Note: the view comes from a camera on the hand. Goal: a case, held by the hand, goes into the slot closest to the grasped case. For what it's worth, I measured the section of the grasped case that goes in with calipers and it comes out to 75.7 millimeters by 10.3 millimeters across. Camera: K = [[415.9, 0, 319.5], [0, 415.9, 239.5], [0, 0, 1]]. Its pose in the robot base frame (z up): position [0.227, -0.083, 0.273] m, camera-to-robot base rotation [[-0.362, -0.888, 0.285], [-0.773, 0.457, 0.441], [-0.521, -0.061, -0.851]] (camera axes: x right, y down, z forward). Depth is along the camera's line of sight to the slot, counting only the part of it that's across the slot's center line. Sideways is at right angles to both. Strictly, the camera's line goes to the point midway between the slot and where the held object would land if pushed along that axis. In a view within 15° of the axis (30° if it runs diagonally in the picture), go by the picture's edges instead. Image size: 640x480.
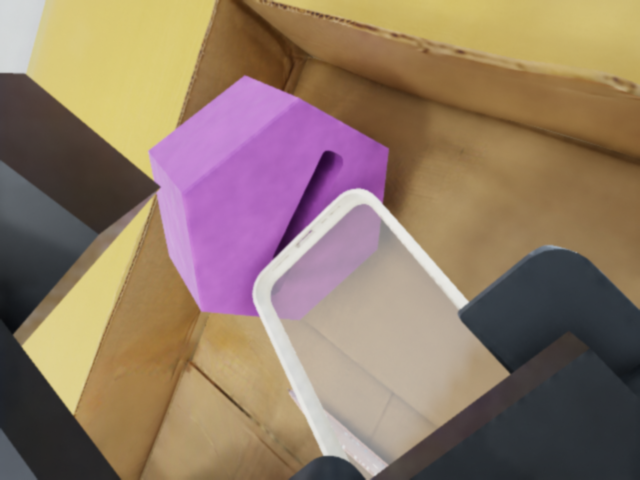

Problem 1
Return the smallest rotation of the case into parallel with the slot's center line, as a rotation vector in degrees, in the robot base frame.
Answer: [2, 5, 14]
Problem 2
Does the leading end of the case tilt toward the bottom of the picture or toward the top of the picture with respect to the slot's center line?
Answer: up
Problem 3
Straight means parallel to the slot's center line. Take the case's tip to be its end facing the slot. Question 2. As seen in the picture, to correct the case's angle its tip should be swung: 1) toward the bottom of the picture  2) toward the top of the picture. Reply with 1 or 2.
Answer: 1
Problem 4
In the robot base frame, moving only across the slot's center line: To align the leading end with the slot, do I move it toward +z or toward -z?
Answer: -z
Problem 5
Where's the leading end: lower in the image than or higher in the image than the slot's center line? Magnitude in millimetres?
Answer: lower, 2 mm
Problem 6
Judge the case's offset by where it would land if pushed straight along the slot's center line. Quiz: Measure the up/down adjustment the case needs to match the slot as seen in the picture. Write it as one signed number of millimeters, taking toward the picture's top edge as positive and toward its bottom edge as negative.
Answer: +2 mm
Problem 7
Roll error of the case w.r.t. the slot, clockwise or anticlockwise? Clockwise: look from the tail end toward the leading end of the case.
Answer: clockwise
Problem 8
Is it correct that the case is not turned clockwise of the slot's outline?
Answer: No
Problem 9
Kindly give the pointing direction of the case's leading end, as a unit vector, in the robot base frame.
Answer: [0.92, 0.31, -0.24]
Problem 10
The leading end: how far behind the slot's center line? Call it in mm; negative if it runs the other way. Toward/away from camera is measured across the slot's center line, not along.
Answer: -3
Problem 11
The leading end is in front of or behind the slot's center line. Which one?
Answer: in front
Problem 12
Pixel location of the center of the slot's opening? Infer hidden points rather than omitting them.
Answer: [299, 227]
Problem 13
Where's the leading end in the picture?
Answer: [302, 236]
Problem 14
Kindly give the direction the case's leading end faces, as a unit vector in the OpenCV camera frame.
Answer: [-0.45, -0.66, 0.60]
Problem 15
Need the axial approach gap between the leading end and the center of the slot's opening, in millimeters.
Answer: 9 mm
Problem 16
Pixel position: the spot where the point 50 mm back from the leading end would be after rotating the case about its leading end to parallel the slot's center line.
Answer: [368, 294]
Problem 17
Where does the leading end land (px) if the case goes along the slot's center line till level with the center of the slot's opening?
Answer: [293, 227]
